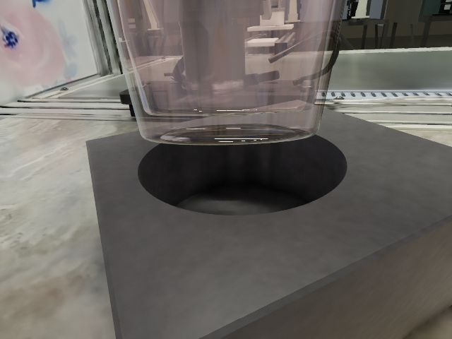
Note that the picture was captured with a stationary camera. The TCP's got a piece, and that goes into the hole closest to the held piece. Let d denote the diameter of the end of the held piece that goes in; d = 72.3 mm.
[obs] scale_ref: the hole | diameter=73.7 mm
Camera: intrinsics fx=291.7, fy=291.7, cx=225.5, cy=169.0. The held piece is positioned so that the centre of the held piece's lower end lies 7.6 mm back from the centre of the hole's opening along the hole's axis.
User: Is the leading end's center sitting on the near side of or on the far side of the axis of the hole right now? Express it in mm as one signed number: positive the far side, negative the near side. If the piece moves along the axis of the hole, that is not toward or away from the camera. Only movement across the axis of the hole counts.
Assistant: 1.2
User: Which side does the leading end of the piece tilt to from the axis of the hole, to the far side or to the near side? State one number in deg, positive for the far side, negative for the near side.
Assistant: -16
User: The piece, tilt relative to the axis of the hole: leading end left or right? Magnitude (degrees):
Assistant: left, 1°
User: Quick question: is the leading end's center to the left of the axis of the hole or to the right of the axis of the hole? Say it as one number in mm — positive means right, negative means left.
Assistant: -3.6
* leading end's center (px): (229, 135)
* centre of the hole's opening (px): (240, 155)
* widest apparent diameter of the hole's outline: 209 px
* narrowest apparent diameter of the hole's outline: 91 px
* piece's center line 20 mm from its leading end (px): (227, 77)
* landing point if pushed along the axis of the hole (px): (230, 154)
